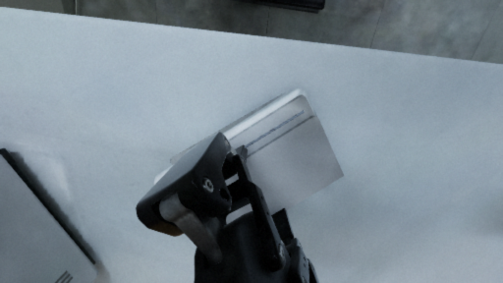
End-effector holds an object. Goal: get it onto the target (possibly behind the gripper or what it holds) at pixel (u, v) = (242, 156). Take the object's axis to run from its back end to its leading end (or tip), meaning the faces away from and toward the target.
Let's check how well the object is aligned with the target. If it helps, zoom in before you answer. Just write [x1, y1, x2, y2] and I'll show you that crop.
[130, 3, 410, 283]
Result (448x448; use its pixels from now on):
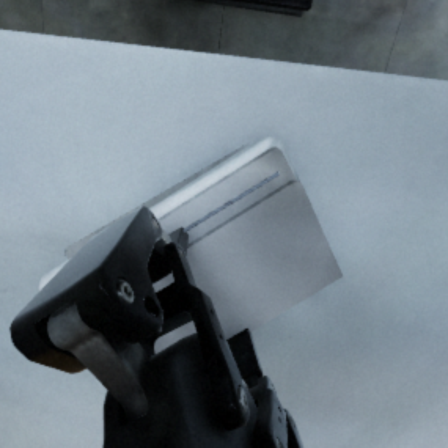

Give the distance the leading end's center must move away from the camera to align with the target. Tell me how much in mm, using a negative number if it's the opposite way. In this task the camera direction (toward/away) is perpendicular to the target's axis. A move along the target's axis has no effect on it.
1.9

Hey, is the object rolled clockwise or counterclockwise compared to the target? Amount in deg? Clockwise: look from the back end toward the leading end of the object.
Counterclockwise, 1°

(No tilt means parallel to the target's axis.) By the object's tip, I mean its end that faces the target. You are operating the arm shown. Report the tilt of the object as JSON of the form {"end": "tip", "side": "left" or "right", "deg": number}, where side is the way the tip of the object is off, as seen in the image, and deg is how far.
{"end": "tip", "side": "left", "deg": 6}

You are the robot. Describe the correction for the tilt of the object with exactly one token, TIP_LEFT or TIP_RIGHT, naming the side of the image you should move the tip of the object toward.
TIP_RIGHT

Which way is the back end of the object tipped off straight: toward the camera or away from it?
The back end is tipped toward the camera.

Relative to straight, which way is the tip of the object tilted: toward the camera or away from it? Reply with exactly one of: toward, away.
away

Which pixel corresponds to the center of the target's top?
(180, 246)

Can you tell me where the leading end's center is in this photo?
(192, 267)

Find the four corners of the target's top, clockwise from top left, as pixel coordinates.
(60, 250), (253, 139), (302, 241), (125, 327)

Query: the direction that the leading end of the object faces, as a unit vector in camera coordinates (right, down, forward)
[-0.12, -0.25, 0.96]

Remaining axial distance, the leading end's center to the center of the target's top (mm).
Hard to tell at this size: probably 19 to 41 mm. A closer look would help.

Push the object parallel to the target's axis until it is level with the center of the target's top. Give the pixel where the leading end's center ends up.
(192, 244)

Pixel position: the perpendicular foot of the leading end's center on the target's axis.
(178, 269)
